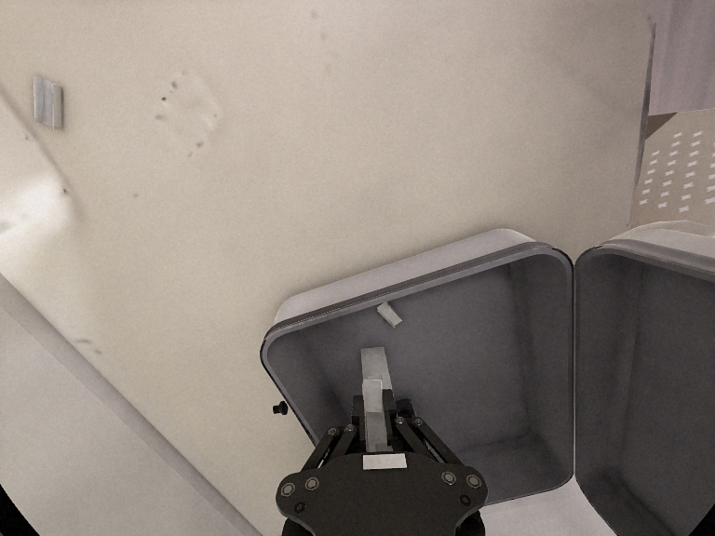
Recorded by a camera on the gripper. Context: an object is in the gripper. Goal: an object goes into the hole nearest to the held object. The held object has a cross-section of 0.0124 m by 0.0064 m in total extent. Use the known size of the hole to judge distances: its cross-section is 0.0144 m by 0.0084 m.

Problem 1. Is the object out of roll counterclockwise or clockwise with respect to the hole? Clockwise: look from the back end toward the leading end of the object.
clockwise

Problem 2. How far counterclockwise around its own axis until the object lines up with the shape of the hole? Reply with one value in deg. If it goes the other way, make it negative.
10

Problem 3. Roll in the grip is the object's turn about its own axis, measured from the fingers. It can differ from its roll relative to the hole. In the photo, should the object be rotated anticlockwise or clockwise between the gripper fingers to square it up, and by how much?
It should be rotated 8° anticlockwise between the fingers.

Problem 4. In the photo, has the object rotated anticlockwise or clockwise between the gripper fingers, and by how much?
It has rotated 8° clockwise between the fingers.

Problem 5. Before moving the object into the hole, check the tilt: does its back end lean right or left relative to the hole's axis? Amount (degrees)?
1 degree right

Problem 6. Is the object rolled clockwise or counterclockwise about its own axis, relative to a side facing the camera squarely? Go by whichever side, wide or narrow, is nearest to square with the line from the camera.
clockwise

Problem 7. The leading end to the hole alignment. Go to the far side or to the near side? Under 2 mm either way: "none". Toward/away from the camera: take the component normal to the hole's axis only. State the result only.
far side

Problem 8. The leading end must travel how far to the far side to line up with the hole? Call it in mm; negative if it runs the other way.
3.4

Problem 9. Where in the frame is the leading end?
(373, 415)

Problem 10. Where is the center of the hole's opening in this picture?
(384, 448)

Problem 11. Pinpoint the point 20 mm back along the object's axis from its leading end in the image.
(372, 395)

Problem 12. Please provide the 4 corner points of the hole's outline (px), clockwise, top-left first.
(374, 443), (392, 442), (394, 453), (376, 454)

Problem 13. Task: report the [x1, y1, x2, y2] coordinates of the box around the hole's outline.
[374, 442, 394, 454]

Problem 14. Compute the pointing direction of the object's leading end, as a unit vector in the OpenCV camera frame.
[0.06, 0.90, 0.43]

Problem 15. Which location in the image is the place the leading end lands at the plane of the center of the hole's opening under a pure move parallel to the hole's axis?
(376, 453)
